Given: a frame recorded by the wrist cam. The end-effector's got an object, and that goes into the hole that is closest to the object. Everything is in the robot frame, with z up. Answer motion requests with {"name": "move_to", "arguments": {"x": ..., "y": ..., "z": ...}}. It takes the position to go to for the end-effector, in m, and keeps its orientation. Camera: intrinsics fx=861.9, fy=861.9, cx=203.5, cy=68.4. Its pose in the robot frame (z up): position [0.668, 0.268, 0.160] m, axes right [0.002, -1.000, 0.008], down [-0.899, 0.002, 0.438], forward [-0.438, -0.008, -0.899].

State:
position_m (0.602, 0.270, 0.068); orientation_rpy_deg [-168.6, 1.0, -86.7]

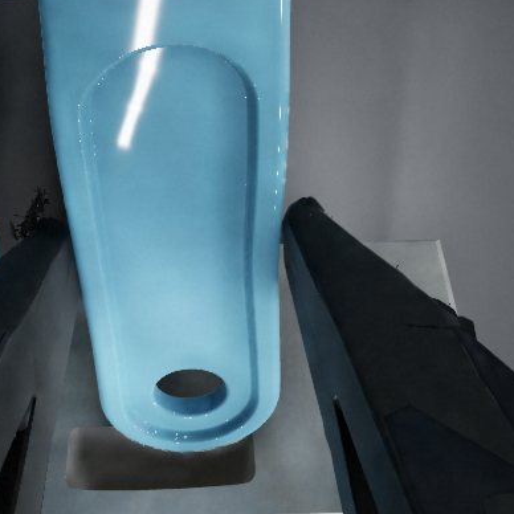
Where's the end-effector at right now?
(0.602, 0.270, 0.068)
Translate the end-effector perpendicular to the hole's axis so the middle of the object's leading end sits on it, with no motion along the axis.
{"name": "move_to", "arguments": {"x": 0.601, "y": 0.275, "z": 0.071}}
